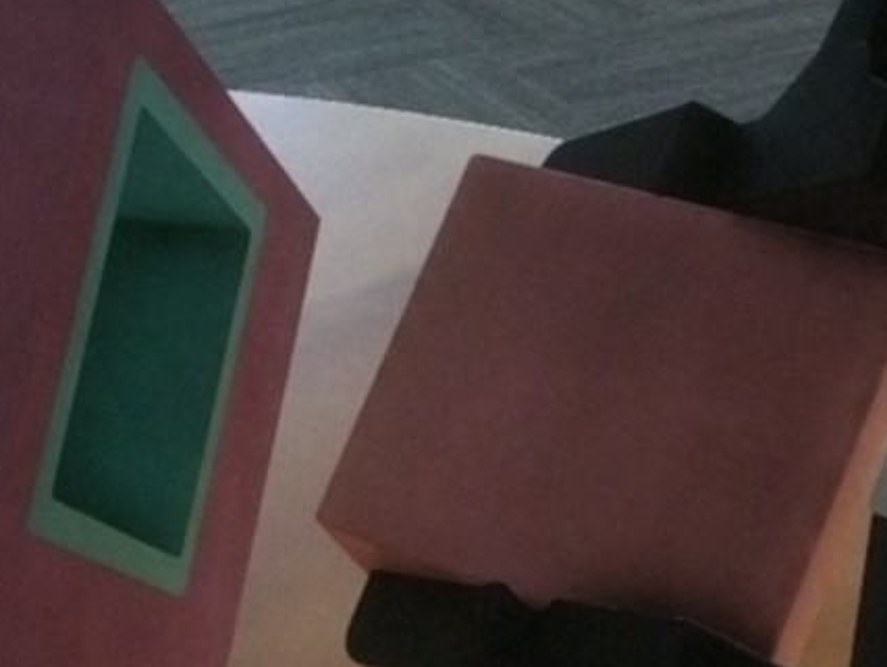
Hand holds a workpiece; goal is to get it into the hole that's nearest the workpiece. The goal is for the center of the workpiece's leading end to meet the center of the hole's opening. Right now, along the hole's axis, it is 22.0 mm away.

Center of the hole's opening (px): (162, 349)
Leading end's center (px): (427, 393)
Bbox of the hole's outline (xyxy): [50, 102, 252, 560]
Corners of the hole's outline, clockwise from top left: (141, 102), (252, 231), (180, 560), (50, 497)
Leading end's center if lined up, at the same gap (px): (423, 386)
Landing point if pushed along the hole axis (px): (168, 357)

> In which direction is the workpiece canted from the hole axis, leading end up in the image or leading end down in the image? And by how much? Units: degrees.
Up, 10 degrees

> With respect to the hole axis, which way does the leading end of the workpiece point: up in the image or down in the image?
Up

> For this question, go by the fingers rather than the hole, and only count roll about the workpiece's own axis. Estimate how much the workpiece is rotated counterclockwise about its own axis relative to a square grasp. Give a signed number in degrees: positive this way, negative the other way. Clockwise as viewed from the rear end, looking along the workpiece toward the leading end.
0

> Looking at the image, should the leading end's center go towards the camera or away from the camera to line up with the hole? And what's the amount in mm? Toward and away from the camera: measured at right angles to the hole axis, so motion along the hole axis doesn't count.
Towards, 1.7 mm

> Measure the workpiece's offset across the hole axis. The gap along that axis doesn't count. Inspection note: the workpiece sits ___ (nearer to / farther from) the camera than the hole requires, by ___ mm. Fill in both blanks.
Farther from, 1.7 mm

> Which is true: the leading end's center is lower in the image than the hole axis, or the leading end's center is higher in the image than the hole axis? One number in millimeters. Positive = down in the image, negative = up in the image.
+0.6

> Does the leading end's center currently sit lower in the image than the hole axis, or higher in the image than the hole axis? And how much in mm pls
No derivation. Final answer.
Lower, 0.6 mm

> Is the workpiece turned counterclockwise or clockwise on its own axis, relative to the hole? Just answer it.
Clockwise

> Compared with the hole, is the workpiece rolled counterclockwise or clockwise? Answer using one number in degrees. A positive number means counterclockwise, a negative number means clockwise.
-4

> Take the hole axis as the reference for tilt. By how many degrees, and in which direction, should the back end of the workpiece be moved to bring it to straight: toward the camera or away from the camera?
3°, away from the camera
